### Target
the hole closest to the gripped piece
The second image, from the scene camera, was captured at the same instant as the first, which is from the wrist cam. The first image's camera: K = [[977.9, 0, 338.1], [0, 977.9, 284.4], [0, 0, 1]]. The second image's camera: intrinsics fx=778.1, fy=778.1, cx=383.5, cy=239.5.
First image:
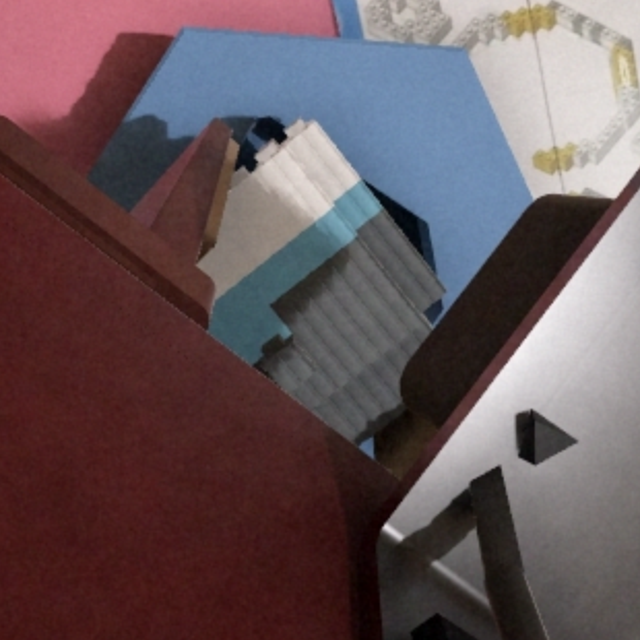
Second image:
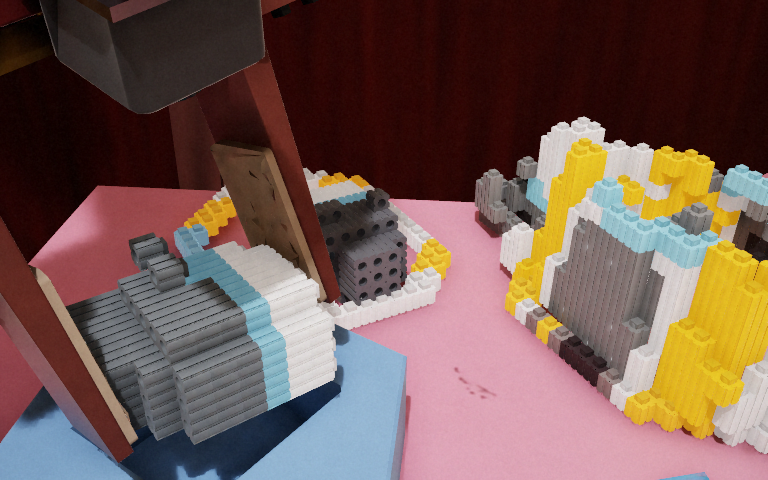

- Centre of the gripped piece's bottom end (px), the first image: [299, 289]
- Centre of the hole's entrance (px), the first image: [309, 278]
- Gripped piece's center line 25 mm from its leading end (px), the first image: [302, 321]
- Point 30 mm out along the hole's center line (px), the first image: [312, 310]
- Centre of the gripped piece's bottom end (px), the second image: [208, 372]
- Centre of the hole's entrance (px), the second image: [212, 407]
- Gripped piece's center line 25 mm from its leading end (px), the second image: [193, 281]
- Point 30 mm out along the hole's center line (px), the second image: [198, 300]
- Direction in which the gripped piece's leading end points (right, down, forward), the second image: [0.02, 0.86, 0.50]
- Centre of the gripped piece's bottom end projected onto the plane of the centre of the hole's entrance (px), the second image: [212, 402]
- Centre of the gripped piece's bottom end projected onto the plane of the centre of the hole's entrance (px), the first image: [299, 281]

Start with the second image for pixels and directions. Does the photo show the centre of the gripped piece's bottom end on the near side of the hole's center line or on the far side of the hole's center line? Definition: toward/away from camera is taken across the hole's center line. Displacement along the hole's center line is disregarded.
Far side

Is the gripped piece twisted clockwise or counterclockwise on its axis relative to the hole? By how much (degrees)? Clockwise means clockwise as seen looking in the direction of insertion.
Clockwise, 18°

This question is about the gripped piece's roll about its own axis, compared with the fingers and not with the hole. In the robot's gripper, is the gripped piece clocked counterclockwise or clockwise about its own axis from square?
Clockwise
